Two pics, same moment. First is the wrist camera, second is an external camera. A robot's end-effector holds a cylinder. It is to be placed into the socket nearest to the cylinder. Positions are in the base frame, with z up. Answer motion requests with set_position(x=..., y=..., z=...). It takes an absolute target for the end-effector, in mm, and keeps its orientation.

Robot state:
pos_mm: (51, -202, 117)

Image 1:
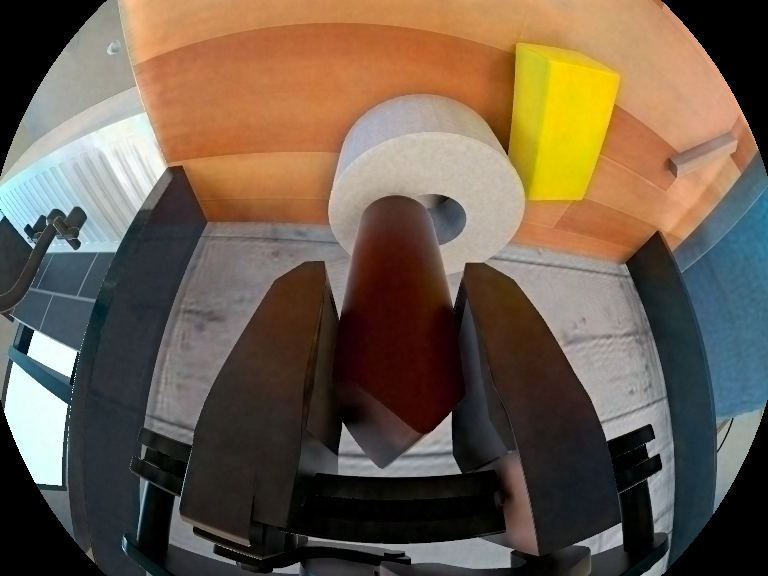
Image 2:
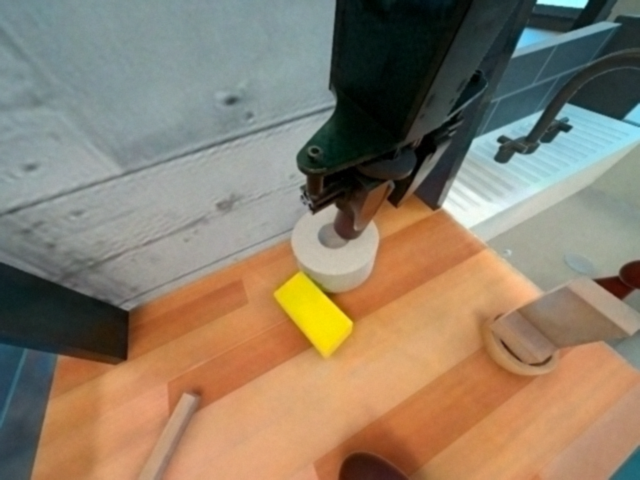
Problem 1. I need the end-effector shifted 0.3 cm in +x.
set_position(x=54, y=-202, z=117)
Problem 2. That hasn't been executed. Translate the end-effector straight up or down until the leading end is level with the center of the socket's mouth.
set_position(x=51, y=-202, z=111)
